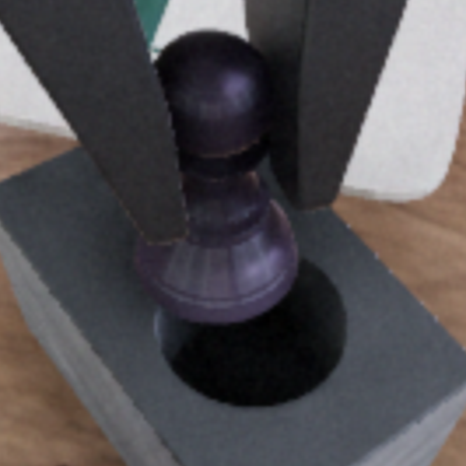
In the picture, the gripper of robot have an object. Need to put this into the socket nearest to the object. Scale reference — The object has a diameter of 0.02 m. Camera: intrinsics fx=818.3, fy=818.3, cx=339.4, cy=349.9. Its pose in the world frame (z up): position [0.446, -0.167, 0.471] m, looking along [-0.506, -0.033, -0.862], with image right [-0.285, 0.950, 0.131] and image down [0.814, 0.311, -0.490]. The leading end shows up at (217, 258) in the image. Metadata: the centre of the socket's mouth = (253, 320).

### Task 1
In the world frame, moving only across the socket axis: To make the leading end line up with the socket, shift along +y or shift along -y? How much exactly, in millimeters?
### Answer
+y, 7.0 mm
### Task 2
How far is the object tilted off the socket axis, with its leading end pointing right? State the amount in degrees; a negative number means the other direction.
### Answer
+1
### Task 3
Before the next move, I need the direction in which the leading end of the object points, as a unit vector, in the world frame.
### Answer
[0.04, 0.04, -1.00]
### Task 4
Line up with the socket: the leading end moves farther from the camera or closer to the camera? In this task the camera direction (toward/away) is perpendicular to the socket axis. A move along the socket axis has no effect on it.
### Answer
closer
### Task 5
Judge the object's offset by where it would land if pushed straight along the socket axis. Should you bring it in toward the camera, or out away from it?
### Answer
In toward the camera
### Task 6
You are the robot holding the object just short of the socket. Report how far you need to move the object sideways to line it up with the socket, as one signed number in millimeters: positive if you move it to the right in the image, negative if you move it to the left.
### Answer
+4.6 mm
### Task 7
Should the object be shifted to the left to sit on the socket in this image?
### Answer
No
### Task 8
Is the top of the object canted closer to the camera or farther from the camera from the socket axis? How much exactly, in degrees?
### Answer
farther, 3°
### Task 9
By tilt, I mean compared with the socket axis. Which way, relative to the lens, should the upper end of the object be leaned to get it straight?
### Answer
Toward the lens
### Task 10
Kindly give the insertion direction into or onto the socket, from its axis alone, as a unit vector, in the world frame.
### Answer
[0.00, 0.00, -1.00]
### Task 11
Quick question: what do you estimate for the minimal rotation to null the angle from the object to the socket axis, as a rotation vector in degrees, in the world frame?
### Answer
[-2, 2, 0]
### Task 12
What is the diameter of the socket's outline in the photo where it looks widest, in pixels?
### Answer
193 px
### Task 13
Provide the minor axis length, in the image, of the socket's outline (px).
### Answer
163 px
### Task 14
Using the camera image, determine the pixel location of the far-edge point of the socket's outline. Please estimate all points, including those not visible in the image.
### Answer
(255, 243)
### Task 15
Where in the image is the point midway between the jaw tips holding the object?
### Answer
(242, 201)
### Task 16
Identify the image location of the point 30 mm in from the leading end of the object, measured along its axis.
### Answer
(210, 57)
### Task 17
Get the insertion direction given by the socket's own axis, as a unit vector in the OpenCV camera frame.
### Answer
[-0.13, 0.49, 0.86]
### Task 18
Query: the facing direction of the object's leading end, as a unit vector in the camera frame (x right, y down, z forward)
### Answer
[-0.10, 0.53, 0.84]
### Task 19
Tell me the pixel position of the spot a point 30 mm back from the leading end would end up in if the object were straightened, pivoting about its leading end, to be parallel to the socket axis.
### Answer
(218, 68)
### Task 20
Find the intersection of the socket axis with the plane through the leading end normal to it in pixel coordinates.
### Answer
(253, 317)
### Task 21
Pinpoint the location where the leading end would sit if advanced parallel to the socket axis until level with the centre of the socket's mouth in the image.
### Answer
(217, 262)
